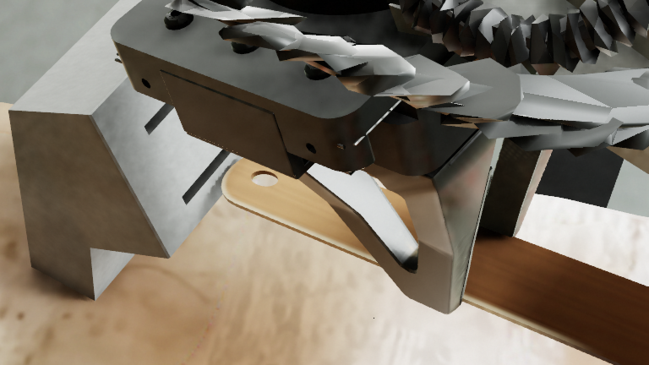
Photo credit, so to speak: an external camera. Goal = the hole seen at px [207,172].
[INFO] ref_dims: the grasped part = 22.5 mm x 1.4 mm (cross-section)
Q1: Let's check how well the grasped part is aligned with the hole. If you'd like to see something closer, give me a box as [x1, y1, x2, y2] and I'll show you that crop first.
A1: [180, 90, 430, 340]
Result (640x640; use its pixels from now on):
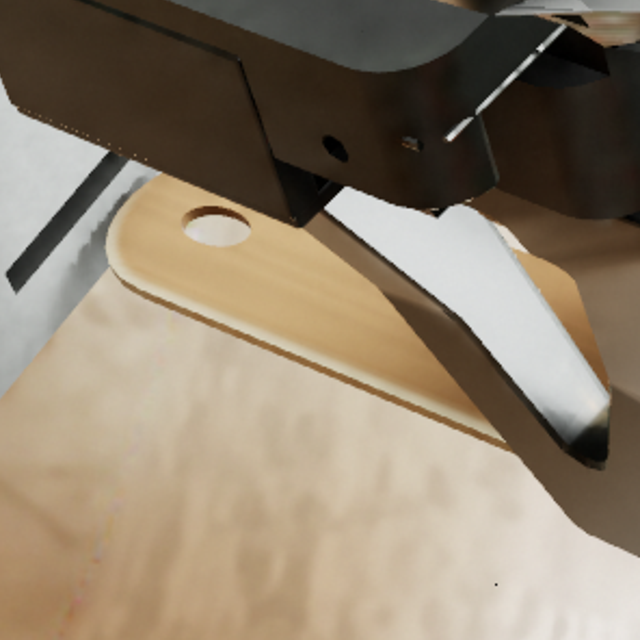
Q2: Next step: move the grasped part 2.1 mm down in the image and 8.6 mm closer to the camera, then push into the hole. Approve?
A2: Not yet. Swing the grasped part's tail end 12.2° up in the image and 3.2° farther from the camera, pivoting on its leading end. Then make that move, and push it straight in.
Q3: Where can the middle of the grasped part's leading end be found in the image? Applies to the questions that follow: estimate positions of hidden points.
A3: (135, 198)
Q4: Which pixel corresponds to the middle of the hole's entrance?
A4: (71, 211)
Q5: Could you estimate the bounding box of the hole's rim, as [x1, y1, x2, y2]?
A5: [4, 131, 136, 295]
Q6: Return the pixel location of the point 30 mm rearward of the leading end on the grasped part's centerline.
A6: (330, 275)
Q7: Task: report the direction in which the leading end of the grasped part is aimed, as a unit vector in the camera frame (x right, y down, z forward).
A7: [-0.72, -0.28, 0.63]
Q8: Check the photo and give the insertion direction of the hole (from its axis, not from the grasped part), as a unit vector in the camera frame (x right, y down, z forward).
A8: [-0.79, -0.07, 0.60]
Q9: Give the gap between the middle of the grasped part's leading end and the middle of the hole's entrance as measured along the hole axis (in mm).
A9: 1.5 mm
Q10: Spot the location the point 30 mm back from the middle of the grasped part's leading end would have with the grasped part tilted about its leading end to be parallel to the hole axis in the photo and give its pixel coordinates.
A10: (350, 216)
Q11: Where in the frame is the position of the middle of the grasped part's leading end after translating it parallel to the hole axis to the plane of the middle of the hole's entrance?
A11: (124, 197)
